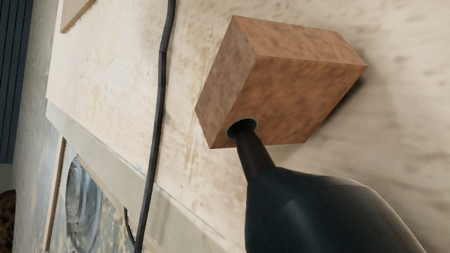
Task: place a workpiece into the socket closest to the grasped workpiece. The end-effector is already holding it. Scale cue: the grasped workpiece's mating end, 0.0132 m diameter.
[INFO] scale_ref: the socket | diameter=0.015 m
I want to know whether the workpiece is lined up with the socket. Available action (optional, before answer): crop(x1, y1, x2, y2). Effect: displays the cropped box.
crop(160, 70, 320, 230)
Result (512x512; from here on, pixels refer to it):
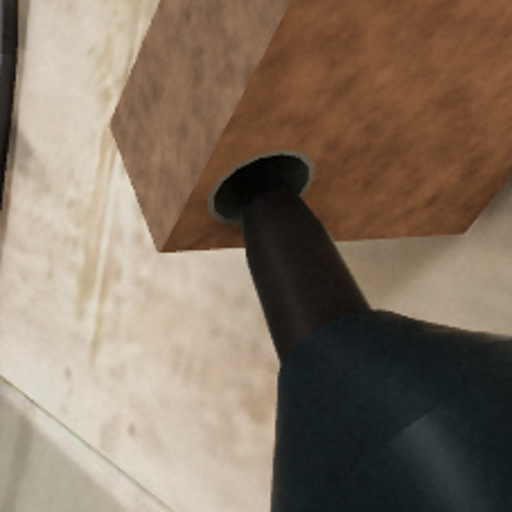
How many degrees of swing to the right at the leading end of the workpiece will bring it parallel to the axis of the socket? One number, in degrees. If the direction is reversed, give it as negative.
-1
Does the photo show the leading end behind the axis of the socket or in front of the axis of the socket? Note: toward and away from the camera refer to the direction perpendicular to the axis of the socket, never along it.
behind
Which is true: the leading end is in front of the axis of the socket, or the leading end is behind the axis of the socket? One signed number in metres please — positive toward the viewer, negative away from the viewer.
-0.0064
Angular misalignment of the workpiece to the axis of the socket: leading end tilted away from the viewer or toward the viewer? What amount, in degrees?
away, 6°
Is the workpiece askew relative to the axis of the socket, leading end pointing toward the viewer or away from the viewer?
away
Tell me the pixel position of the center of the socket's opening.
(261, 188)
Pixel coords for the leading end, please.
(271, 212)
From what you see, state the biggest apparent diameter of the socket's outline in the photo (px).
101 px
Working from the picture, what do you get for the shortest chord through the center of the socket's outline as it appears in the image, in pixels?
55 px
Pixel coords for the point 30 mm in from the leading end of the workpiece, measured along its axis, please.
(345, 379)
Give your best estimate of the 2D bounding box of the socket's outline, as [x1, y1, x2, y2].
[213, 154, 308, 221]
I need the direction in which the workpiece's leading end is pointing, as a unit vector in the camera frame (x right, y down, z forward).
[-0.28, -0.71, 0.64]
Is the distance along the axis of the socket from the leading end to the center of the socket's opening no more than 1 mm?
yes
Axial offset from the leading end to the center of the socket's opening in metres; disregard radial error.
0.0005 m
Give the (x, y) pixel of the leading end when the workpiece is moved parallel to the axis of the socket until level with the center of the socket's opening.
(270, 210)
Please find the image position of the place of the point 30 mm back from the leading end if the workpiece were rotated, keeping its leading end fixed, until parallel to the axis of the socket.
(353, 386)
